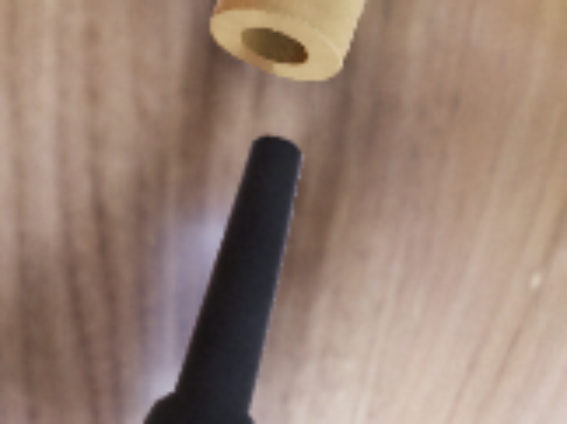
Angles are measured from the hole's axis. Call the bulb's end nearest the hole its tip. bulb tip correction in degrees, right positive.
6

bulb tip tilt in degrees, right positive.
-6

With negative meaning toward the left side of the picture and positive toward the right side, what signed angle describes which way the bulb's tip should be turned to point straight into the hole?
+6°

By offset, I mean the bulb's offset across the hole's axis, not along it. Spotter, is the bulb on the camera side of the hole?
Yes

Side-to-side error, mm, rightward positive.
4.9 mm

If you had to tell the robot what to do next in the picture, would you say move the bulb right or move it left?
I'd say move it left.
